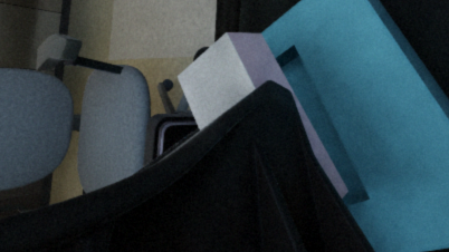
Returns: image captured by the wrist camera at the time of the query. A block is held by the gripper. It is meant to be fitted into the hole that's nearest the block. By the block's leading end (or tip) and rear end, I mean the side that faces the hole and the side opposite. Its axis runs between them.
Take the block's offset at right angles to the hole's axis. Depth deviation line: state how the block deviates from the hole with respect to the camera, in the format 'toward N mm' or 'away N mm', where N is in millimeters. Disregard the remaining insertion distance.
away 1 mm

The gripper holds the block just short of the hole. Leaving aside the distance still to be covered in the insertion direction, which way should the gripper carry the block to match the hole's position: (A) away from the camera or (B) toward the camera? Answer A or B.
B

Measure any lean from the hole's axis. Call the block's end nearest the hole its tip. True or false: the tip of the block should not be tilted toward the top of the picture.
True

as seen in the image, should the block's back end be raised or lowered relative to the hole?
it should be raised.

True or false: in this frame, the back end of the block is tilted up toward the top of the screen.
False

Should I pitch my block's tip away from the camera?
No.

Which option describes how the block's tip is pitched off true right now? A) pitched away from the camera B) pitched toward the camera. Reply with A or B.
A

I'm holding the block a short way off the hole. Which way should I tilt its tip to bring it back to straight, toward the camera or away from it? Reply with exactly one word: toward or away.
toward

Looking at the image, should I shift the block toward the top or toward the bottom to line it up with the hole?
Shift it toward the bottom of the image.
